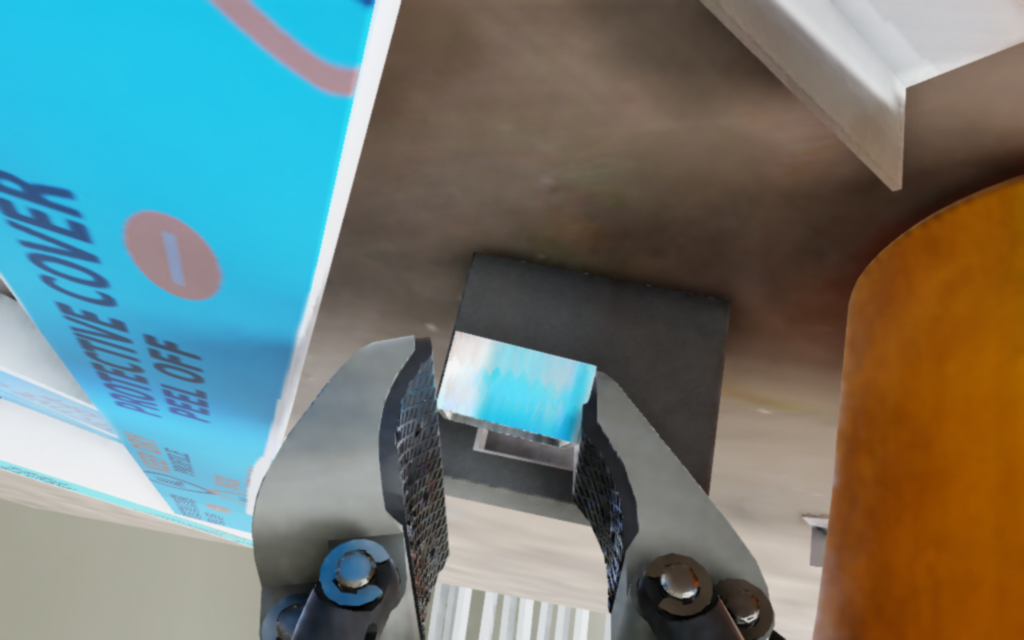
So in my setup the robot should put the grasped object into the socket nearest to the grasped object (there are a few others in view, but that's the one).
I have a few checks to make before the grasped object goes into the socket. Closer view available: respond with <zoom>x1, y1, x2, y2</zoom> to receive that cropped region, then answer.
<zoom>350, 230, 640, 520</zoom>
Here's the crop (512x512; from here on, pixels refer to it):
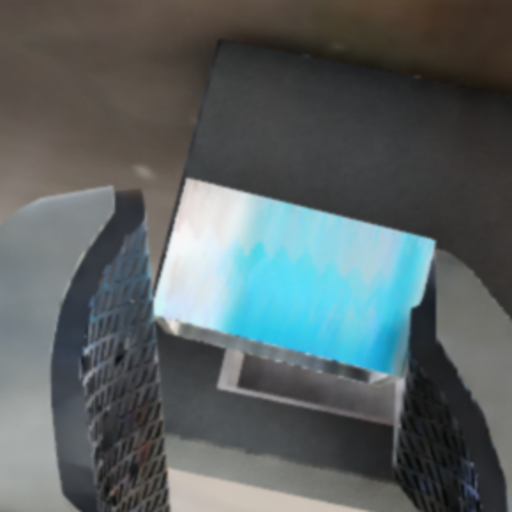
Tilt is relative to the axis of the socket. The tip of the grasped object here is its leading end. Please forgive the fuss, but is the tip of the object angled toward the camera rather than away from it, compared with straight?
No
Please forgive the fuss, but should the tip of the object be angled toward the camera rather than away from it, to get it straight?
Yes
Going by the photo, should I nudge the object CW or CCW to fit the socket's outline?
Nudge it 2.0° CCW.
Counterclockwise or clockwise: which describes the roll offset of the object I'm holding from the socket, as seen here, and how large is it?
Clockwise, 2.0°.
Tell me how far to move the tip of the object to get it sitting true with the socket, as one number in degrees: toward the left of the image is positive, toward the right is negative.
-1.6°
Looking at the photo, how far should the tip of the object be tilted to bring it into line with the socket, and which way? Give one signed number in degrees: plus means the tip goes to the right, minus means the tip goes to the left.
1.6°
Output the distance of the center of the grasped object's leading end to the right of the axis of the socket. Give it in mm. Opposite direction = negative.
-7.2
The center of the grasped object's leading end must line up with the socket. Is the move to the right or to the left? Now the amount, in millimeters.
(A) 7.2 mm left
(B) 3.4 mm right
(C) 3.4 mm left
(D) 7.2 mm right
D
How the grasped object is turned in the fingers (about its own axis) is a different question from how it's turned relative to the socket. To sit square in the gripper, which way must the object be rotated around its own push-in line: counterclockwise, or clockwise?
It must be rotated counterclockwise, by 15.9 degrees.
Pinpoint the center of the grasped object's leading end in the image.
(287, 301)
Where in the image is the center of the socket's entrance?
(343, 350)
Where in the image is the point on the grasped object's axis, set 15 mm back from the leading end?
(289, 288)
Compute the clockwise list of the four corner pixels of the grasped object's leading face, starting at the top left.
(196, 217), (407, 271), (379, 387), (165, 332)
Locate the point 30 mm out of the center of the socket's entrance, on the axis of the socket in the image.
(355, 273)
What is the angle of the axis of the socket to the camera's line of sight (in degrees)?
16.0
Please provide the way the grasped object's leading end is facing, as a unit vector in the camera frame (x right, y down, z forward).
[-0.01, 0.19, 0.98]
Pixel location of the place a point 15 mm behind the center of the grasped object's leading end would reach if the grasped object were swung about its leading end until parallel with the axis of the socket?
(288, 258)
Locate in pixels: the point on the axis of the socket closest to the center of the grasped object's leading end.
(349, 309)
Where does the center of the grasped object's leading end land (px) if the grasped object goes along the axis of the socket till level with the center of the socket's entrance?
(286, 343)
